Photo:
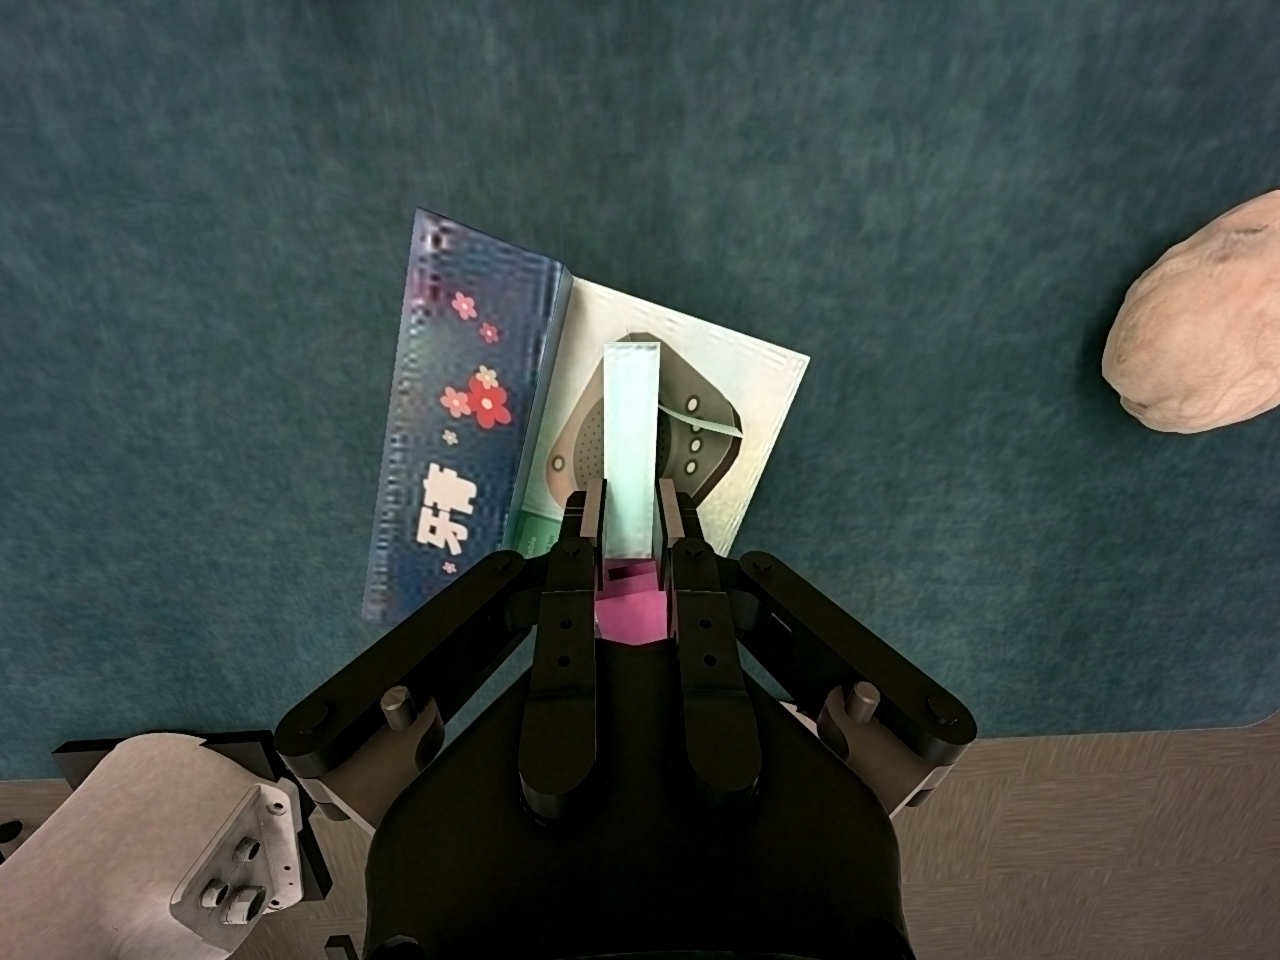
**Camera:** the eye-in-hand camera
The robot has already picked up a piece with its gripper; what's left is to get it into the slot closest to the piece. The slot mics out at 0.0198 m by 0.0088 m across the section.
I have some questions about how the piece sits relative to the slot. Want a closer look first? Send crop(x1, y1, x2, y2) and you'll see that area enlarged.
crop(460, 350, 750, 640)
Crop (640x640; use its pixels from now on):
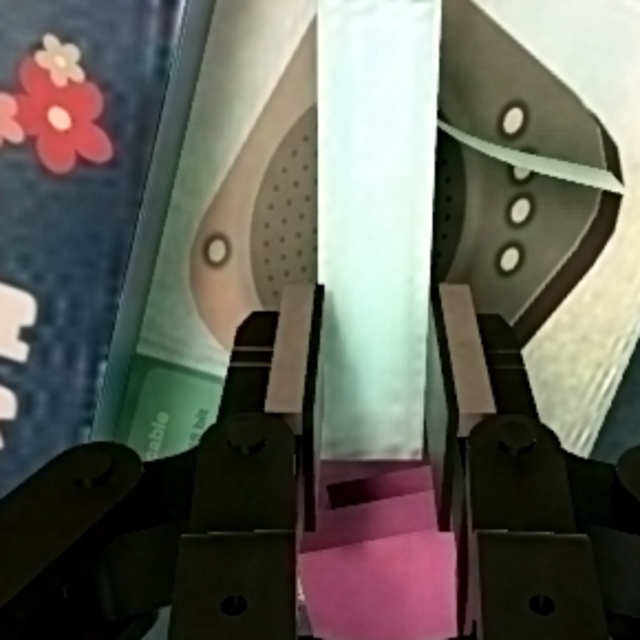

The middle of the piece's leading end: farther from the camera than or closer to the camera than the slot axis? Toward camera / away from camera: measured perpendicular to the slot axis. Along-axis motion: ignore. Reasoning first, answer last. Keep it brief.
Leading end at (372, 452), slot at (380, 487)
Gap along the axis ≈ 5.9 mm
Pushed straight in, it lands at (378, 481)
Its miss has a component of 5.9 px farther from the camera
Scale that way ≈ 2.78 px/mm
Offset = 5.9 / 2.78 = 2.1 mm
Final answer: farther

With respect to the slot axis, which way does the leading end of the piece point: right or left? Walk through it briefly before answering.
Leading end at (372, 452)
50 mm back along its center line: (375, 176)
If it were straight, that would be at (312, 180)
The difference has a component of 61.7 px right
At about 6.21 px/mm, that's 61.7 / 6.21 = 9.9 mm
Its tail end leans asin(9.9 / 50) = 11° that way, so its leading end points left
Final answer: left

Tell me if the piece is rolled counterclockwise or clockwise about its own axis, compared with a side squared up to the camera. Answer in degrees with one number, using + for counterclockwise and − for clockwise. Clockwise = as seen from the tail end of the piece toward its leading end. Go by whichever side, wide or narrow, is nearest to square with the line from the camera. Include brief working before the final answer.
Across its leading end, its midline runs from (321, 450) to (422, 455)
Square to the camera, that would run from (321, 452) to (422, 453)
So it's rolled about 4° clockwise
Final answer: -4

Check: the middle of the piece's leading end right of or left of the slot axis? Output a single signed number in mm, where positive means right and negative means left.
-0.1

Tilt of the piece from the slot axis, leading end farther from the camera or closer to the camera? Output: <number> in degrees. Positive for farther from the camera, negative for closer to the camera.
+2

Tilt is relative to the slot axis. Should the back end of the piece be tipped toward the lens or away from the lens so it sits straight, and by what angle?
Away from the lens, 2°

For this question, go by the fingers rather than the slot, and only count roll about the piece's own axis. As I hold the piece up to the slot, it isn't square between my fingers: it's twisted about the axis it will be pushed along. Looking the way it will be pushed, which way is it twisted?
Clockwise

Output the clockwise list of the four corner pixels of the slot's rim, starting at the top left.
(326, 485), (432, 464), (437, 489), (325, 510)

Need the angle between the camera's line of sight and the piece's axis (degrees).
61

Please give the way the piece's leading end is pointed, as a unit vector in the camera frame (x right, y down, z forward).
[-0.02, 0.94, 0.33]

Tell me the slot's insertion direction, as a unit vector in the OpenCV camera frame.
[0.18, 0.93, 0.31]
